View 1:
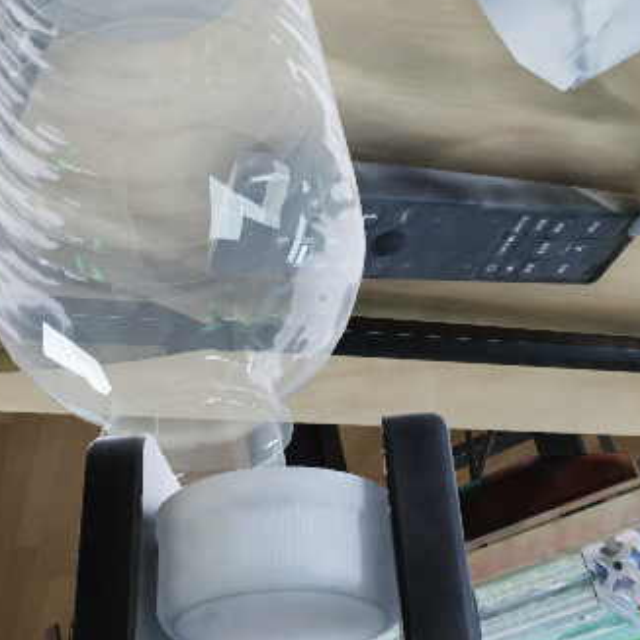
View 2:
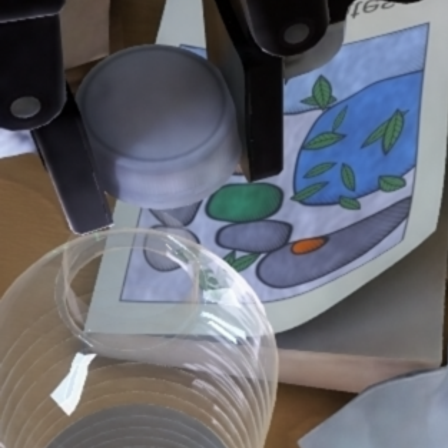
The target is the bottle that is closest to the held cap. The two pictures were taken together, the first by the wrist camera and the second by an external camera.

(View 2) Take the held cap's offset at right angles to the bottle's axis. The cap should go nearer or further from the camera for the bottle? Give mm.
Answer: Nearer, 18.5 mm.

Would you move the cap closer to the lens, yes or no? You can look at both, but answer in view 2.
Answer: Yes

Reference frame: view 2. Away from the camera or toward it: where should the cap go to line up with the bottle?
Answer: Toward it

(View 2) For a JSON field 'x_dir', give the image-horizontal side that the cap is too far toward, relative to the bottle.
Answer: right

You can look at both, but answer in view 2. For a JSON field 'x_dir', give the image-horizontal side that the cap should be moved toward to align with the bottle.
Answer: left

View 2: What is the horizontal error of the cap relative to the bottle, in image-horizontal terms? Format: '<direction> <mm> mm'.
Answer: right 5.0 mm

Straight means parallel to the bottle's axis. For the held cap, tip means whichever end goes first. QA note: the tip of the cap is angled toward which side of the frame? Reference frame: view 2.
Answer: Right

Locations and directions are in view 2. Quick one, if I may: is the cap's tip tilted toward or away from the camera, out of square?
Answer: Away

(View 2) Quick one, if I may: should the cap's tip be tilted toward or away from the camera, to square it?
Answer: Toward
